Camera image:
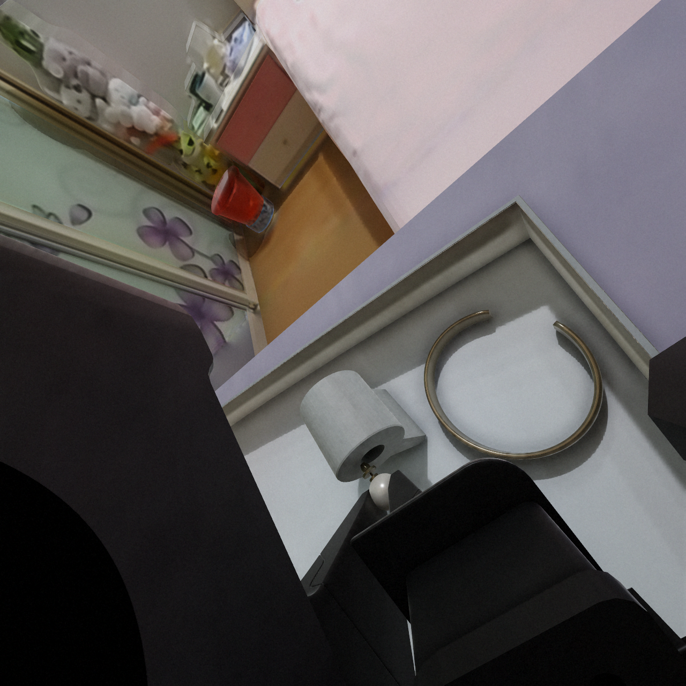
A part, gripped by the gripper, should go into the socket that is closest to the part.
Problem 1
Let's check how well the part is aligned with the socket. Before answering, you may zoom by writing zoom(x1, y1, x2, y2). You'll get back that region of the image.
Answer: zoom(300, 420, 400, 520)
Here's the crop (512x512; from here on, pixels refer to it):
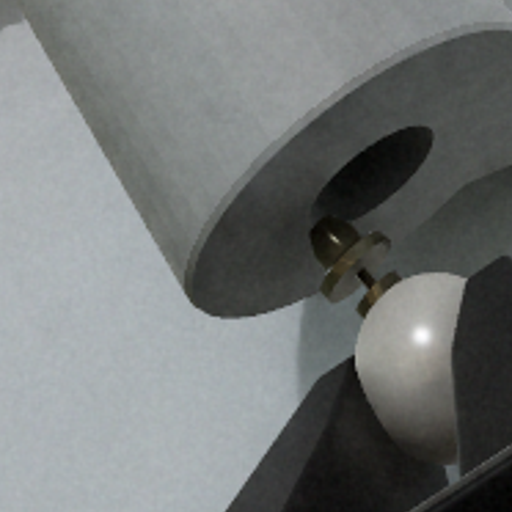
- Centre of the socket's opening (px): (372, 178)
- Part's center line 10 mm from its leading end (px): (404, 323)
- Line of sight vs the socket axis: 71 deg
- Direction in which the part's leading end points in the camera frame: [-0.63, -0.55, 0.56]
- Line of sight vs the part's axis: 74 deg
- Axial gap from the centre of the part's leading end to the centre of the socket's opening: 1.3 mm
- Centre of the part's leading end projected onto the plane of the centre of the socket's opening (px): (309, 210)
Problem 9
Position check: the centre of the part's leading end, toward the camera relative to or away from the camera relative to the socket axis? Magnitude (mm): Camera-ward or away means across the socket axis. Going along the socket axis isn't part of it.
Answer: Toward, 3.0 mm
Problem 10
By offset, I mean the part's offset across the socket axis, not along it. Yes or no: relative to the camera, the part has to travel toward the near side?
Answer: No
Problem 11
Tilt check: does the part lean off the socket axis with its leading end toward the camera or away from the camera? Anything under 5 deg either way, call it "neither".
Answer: neither
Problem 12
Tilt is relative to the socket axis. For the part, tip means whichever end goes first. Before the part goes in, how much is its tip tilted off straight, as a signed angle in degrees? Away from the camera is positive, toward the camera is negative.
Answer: -4°
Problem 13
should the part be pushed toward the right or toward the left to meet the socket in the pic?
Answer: toward the right
